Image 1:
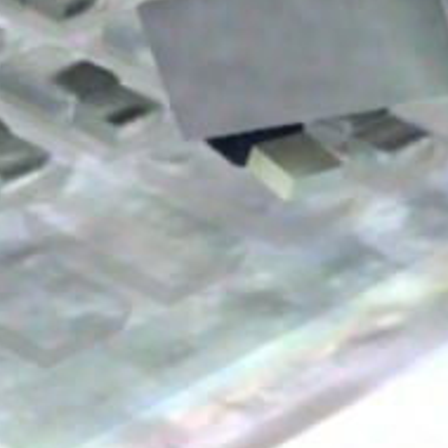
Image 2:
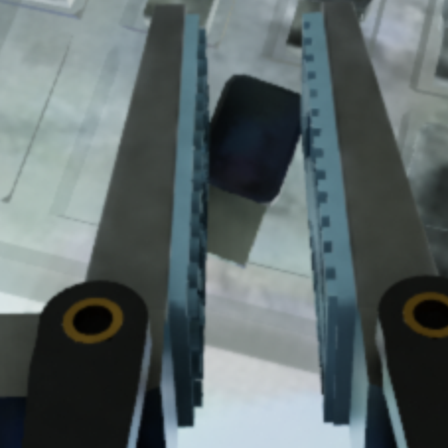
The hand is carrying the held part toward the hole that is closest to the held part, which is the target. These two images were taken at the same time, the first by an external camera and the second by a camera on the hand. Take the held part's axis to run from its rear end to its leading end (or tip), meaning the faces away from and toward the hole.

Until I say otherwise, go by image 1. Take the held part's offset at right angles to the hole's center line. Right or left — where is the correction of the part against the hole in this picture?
Left
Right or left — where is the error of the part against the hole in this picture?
Right
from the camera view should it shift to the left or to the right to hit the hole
to the left
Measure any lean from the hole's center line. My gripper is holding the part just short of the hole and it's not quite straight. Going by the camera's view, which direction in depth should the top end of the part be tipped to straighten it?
Away from the camera
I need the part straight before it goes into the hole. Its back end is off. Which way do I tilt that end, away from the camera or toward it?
Away from the camera.
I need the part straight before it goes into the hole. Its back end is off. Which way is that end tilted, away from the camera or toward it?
Toward the camera.
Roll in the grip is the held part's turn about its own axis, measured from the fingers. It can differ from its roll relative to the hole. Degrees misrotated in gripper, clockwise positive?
+21°
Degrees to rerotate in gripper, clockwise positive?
-21°
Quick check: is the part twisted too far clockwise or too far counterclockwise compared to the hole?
clockwise
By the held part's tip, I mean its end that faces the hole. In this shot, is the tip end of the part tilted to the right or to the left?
It's tilted to the left.
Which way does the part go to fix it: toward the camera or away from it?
Away from the camera, 7.8 mm.
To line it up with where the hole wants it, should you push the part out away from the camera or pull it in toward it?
Push out
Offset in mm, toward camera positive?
7.8 mm
